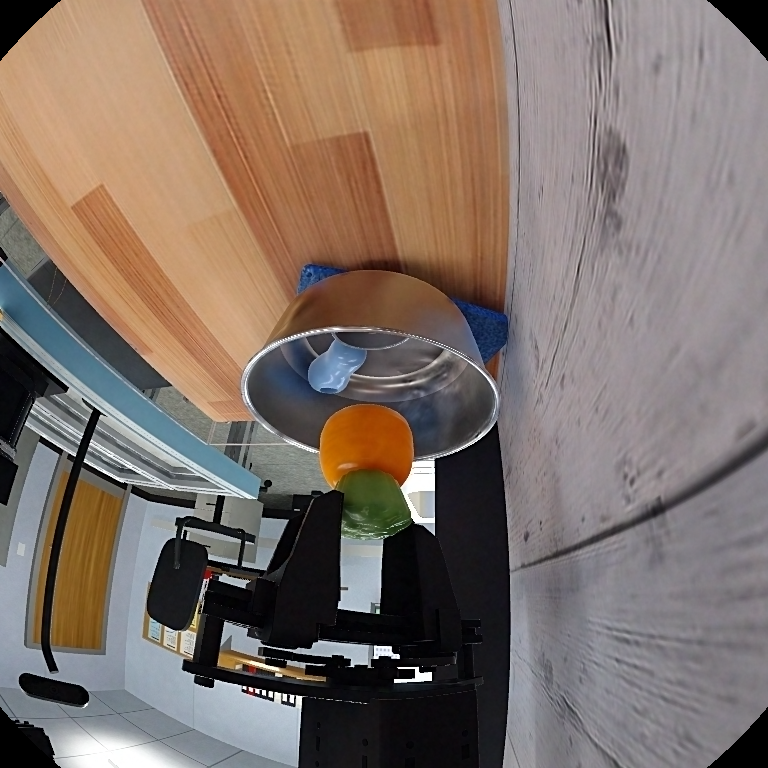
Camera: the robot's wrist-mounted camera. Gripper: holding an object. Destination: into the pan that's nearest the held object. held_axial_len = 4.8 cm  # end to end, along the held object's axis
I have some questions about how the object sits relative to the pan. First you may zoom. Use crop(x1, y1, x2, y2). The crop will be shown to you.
crop(210, 170, 680, 640)
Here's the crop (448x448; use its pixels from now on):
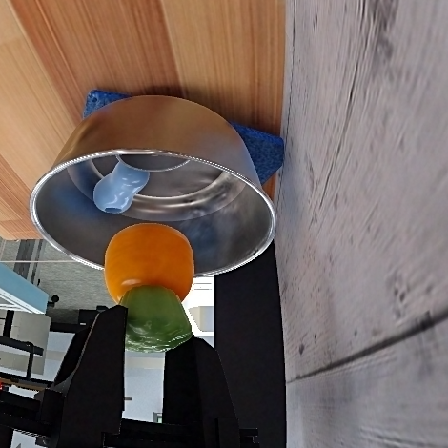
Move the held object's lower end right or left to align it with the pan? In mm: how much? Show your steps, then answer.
Leading end at [149, 247], pan at [150, 234]
Gap along the axis ≈ 5.9 mm
Pushed straight in, it lands at [150, 235]
Its miss has a component of 0.8 px left
Scale that way ≈ 2.16 px/mm
Offset = 0.8 / 2.16 = 0.4 mm
=> Right, 0.4 mm
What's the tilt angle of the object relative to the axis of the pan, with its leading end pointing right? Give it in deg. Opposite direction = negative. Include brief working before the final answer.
Leading end at [149, 247]
30 mm back along its center line: [149, 304]
If it were straight, that would be at [144, 310]
The difference has a component of 3.7 px right
At about 2.45 px/mm, that's 3.7 / 2.45 = 1.5 mm
Its rear end leans asin(1.5 / 30) = 3° that way, so its leading end points left
=> -3
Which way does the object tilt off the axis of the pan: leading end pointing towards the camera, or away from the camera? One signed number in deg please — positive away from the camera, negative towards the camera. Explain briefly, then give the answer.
If it were straight, the object would be seen about 64° from end-on
It's seen about 51° from end-on
Its rear end leans 64 - 51 = 13° towards the camera, so its leading end points away from the camera
=> 13
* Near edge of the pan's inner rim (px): [156, 155]
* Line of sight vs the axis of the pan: 62 degrees
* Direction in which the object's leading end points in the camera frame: [-0.03, -0.68, 0.73]
